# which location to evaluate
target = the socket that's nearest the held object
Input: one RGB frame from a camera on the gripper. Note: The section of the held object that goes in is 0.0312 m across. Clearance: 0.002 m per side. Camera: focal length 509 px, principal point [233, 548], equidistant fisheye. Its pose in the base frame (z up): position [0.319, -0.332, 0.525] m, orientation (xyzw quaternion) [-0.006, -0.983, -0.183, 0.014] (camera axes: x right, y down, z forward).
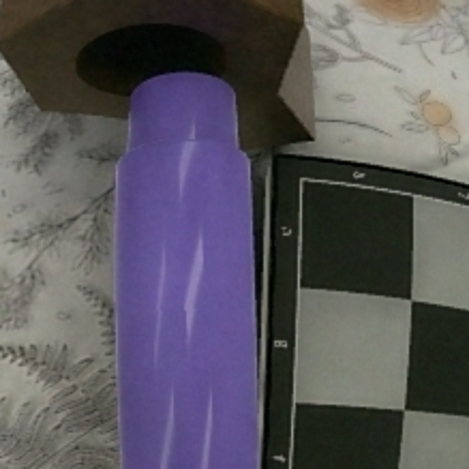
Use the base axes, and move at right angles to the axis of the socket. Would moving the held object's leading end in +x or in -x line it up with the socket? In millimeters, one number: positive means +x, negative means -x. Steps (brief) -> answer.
Move right ≈ -7.4 mm, along [-1.00, -0.01, -0.09]
Move away from the camera ≈ -6.3 mm, along [0.09, 0.00, -1.00]
x: -7.4 × -1.0 + -6.3 × 0.09 = 6.8 mm
Final answer: +6.8
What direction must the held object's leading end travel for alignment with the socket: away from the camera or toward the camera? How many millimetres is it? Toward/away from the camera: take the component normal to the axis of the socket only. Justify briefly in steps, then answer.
Leading end at [182, 94], socket at [151, 64]
Gap along the axis ≈ 5.9 mm
Pushed straight in, it lands at [183, 76]
Its miss has a component of 12.5 px away from the camera
Scale that way ≈ 2.0 px/mm
Offset = 12.5 / 2.0 = 6.2 mm
Final answer: 6.2 mm toward
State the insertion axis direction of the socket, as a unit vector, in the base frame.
[0.01, -1.00, 0.00]
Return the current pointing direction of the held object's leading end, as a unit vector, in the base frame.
[0.01, -1.00, -0.01]
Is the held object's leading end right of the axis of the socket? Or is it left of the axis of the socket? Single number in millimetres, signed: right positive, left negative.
+7.4
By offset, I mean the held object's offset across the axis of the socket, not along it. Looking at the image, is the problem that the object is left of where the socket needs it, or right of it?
It's right of it.
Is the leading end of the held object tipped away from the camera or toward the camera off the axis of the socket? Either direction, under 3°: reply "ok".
ok
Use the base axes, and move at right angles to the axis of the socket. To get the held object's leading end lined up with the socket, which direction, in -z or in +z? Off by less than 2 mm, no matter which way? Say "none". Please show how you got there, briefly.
Move right ≈ -7.4 mm, along [-1.00, -0.01, -0.09]
Move away from the camera ≈ -6.3 mm, along [0.09, 0.00, -1.00]
z: -7.4 × -0.09 + -6.3 × -1.0 = 7.0 mm
Final answer: +z
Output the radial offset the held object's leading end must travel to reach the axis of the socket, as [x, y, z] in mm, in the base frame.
[6.8, 0.1, 6.9]
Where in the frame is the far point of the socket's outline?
[153, 97]
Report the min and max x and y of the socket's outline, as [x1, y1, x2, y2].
[75, 23, 228, 97]
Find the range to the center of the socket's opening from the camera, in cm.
13.6 cm
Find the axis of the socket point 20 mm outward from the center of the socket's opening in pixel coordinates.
[150, 132]
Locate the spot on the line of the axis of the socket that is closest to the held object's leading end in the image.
[151, 83]
